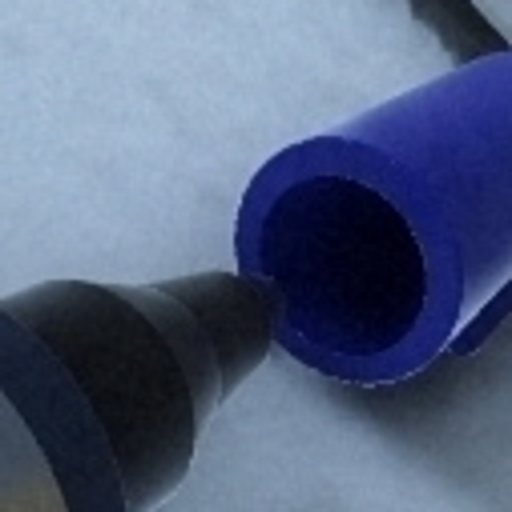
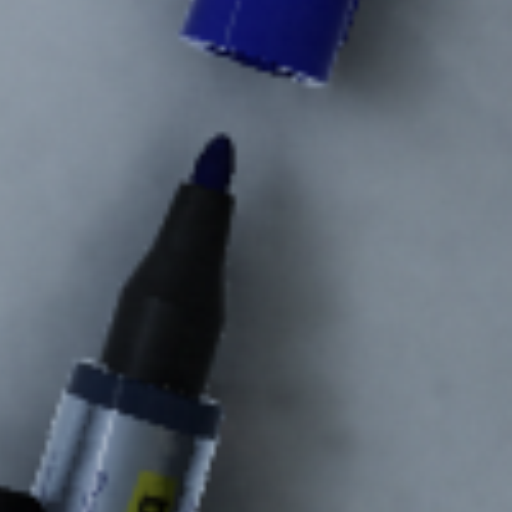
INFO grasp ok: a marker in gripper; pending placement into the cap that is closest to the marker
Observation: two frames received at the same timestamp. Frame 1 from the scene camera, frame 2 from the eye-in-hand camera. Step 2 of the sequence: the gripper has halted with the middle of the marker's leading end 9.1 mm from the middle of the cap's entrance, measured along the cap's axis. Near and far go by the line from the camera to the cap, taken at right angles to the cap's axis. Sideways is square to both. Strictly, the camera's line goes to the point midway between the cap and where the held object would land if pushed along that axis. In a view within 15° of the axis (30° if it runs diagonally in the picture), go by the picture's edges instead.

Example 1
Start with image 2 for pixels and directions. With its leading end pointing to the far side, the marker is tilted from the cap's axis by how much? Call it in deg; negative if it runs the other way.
7
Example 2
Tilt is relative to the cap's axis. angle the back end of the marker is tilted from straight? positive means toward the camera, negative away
+7°
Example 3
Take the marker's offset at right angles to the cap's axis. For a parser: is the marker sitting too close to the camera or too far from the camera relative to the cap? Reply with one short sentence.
It is too close to the camera.
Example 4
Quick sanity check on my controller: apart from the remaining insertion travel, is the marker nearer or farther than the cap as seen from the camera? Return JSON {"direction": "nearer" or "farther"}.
{"direction": "nearer"}
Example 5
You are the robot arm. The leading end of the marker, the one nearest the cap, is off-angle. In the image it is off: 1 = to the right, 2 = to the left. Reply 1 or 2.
2
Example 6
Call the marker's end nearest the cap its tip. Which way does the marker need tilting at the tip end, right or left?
Right
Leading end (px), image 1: (276,293)
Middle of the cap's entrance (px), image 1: (339,269)
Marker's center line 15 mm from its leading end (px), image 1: (150,365)
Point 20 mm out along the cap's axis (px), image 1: (177,385)
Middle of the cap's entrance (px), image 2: (251,62)
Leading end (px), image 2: (225,133)
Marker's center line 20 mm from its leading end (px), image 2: (175,296)
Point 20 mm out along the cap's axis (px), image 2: (196,220)
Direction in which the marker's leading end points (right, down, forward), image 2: [0.30, -0.95, 0.09]
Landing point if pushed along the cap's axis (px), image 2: (250,60)
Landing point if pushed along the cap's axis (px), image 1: (343,246)
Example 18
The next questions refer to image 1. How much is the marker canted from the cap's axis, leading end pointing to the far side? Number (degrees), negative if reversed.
7
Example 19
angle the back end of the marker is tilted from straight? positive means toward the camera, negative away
+7°
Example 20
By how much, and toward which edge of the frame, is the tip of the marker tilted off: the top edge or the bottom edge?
3° toward the bottom edge
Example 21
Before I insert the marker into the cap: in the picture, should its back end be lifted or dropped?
Dropped
